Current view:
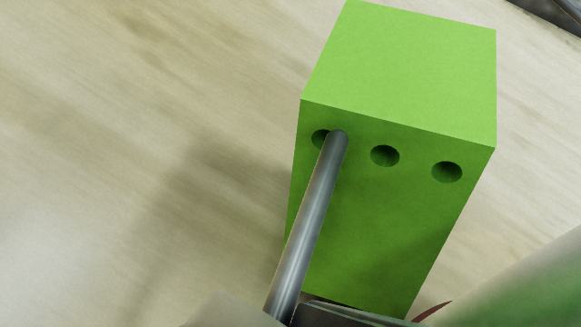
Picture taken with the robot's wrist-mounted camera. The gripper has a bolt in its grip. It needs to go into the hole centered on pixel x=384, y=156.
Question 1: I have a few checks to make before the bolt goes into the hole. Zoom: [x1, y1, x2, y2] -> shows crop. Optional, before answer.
[190, 20, 450, 280]
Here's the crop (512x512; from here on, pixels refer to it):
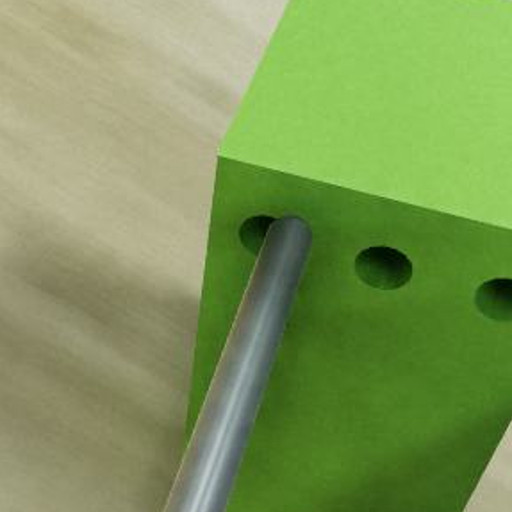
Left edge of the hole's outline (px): (354,260)
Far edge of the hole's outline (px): (376,288)

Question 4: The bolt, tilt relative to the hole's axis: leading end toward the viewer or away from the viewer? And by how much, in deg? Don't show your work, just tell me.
Toward, 4°

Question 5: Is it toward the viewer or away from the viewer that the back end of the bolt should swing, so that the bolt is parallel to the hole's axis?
Toward
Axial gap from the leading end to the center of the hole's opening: 1 mm
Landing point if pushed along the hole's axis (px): (295,219)
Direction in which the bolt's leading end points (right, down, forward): [0.30, -0.71, 0.64]
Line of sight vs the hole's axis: 43°
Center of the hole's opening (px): (383,268)

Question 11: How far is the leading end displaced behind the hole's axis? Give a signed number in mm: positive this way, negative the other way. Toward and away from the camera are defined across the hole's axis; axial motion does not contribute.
-3

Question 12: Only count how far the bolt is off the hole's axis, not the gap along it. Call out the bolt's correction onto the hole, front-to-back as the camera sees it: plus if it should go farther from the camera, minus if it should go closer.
+3 mm
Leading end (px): (293,227)

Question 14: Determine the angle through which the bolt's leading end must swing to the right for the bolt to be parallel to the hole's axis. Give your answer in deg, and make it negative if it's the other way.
0
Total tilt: 4°
